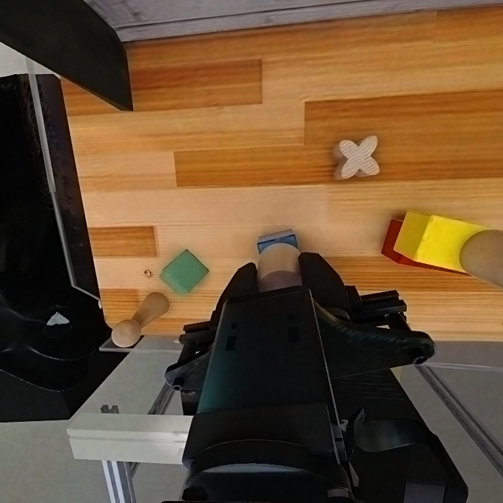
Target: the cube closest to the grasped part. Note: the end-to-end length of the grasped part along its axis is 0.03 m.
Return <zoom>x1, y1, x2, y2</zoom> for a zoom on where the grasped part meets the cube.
<zoom>230, 210, 330, 310</zoom>
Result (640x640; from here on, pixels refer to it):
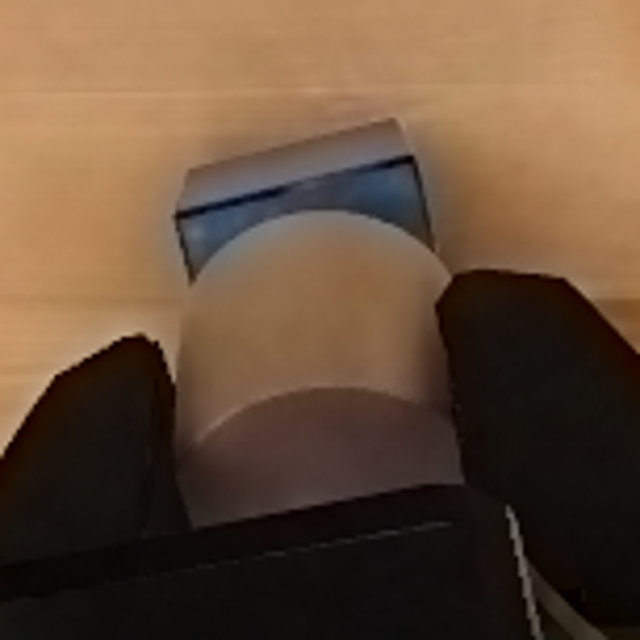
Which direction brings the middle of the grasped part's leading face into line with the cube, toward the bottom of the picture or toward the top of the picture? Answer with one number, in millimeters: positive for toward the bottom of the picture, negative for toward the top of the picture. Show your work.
Leading end at [321, 334], cube at [321, 307]
Gap along the axis ≈ 23.4 mm
Pushed straight on, it lands at [318, 277]
Its miss has a component of 29.8 px toward the top of the picture
Scale that way ≈ 8.29 px/mm
Offset = 29.8 / 8.29 = 3.6 mm
Answer: 3.6
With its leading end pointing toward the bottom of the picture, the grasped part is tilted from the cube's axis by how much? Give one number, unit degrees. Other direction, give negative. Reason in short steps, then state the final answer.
Leading end at [321, 334]
20 mm back along its center line: [329, 451]
If it were straight, that would be at [325, 397]
The difference has a component of 56.8 px toward the bottom of the picture
At about 10.48 px/mm, that's 56.8 / 10.48 = 5.4 mm
Its back end leans asin(5.4 / 20) = 16° that way, so its leading end points toward the top of the picture
Answer: -16
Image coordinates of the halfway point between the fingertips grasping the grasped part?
[325, 396]
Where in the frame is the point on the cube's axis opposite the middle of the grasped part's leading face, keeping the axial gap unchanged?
[325, 368]
